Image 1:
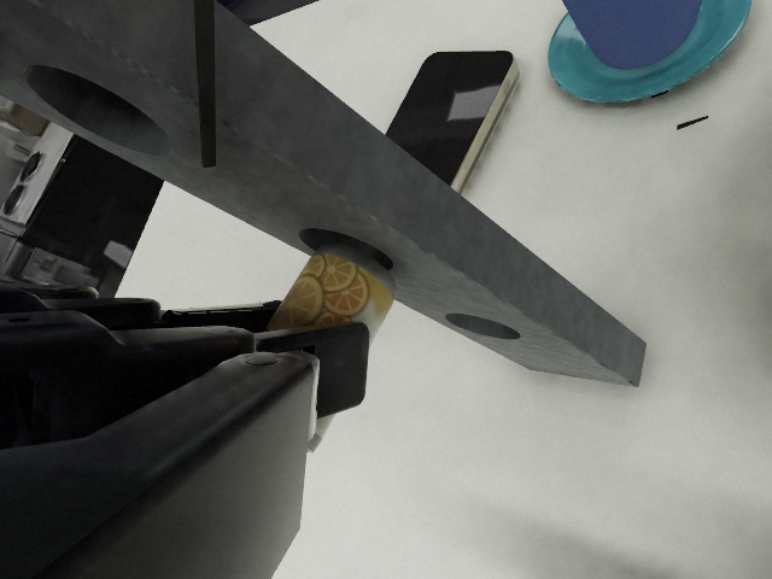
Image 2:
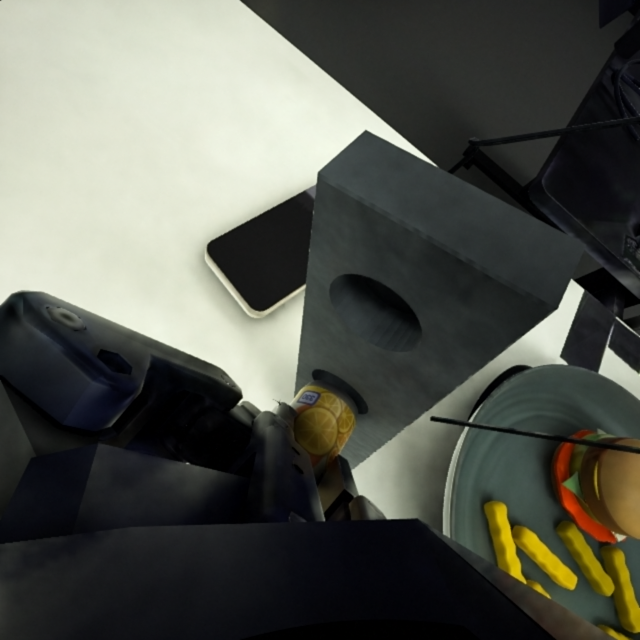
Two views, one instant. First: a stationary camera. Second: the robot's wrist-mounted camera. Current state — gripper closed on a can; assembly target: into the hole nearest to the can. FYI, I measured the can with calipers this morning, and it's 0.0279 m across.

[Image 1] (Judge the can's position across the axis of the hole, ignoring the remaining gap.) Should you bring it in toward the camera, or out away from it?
In toward the camera
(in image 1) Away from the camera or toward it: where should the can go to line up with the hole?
Toward it
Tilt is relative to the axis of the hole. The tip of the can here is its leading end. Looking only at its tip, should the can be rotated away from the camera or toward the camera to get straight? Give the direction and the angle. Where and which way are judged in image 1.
Toward the camera, 10.0°
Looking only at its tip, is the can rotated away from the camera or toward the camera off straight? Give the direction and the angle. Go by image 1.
Away from the camera, 10.0°
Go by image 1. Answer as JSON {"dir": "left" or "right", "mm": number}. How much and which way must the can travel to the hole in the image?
{"dir": "left", "mm": 5.1}
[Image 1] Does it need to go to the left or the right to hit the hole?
left
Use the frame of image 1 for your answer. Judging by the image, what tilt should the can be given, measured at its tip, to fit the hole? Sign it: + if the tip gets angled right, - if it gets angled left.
-10.3°
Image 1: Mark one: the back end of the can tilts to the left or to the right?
left
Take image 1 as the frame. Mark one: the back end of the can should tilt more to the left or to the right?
right
